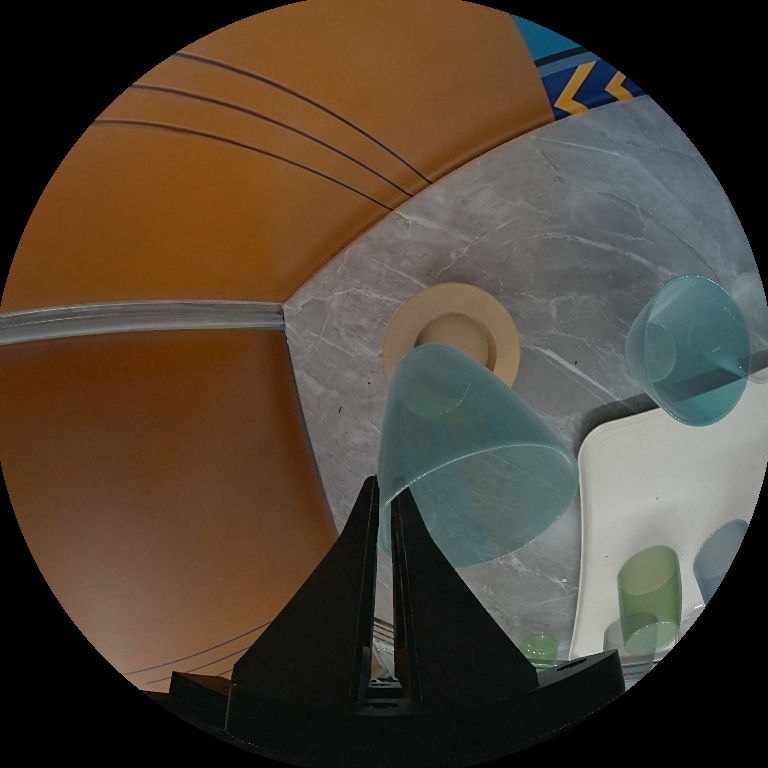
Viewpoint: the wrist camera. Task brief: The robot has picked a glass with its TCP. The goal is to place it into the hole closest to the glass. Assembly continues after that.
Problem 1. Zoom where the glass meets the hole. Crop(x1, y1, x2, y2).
crop(230, 250, 620, 640)
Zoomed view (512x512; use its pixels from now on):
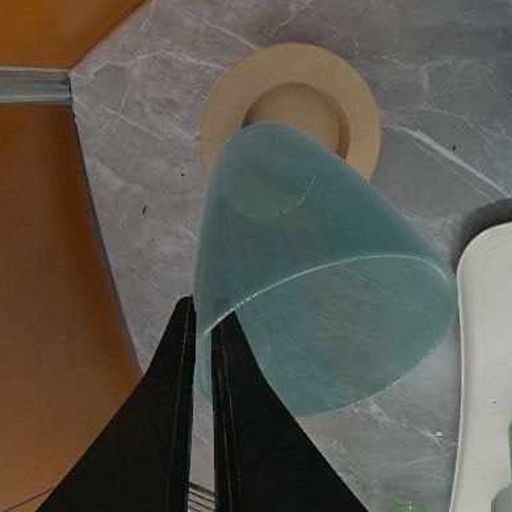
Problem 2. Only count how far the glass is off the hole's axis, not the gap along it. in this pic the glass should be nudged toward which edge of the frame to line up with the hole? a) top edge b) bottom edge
a
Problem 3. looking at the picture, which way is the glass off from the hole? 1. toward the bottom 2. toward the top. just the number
1
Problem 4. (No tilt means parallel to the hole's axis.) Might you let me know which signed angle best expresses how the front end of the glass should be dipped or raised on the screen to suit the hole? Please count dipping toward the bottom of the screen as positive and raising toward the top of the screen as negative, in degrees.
+13°
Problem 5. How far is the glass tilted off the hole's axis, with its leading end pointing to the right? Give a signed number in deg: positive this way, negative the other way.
0
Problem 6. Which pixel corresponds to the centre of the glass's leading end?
[266, 171]
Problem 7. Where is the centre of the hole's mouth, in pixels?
[297, 139]
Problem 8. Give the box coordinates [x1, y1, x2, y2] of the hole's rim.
[239, 81, 350, 195]
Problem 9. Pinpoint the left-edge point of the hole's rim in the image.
[239, 139]
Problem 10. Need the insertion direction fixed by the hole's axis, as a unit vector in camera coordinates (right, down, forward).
[-0.02, -0.24, 0.97]
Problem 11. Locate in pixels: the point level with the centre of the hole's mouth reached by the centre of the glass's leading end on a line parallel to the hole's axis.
[262, 167]
